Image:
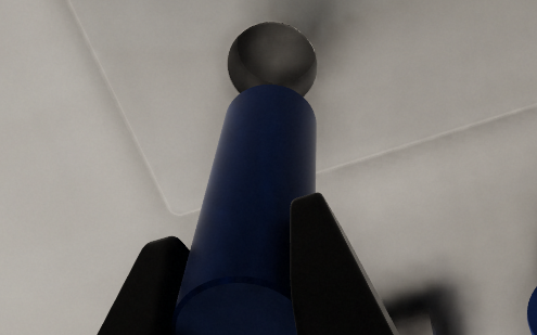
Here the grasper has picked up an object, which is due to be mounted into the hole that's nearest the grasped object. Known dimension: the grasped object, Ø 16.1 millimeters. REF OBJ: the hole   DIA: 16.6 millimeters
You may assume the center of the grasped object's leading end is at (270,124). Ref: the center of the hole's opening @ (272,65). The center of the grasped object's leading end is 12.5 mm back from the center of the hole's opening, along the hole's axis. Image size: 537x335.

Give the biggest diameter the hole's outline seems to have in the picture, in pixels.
89
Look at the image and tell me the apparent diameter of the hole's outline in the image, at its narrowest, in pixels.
83
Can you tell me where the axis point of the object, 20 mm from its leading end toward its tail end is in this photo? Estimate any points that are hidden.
(262,188)
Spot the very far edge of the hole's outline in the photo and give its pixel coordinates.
(263,106)
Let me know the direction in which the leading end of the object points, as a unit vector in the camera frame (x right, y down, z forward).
[0.00, -0.44, 0.90]
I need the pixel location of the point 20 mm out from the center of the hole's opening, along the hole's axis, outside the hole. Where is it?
(262,103)
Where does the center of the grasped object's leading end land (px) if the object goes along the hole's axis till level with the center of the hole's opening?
(276,99)
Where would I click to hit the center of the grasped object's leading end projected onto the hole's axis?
(266,88)
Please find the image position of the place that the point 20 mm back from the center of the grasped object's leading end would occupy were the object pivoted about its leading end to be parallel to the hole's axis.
(259,176)
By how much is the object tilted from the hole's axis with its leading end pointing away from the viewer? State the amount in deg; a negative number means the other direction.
-6
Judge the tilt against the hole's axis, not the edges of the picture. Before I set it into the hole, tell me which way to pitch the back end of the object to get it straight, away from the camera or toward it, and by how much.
Toward the camera by 6°
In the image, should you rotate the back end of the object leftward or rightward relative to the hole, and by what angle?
Leftward, 2°
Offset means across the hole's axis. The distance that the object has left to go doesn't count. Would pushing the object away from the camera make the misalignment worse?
Yes
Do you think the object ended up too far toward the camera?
No
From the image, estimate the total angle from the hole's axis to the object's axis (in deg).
6
